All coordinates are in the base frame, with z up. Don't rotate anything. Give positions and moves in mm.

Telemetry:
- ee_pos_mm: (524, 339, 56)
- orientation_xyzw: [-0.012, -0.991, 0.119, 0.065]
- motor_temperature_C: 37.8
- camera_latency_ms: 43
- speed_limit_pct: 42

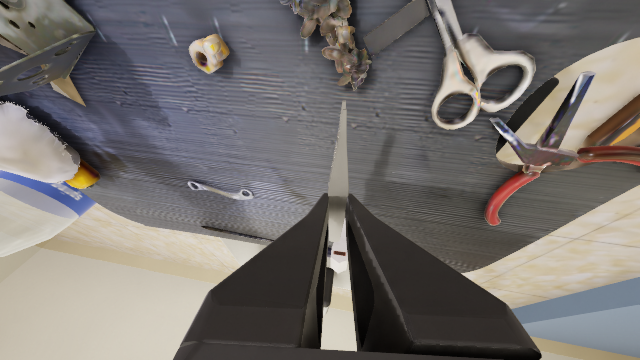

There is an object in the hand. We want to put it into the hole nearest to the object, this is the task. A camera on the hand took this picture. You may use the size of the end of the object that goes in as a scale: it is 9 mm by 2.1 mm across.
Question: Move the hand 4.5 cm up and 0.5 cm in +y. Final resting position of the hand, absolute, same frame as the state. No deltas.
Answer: (524, 344, 101)

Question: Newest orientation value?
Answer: [-0.012, -0.991, 0.119, 0.065]
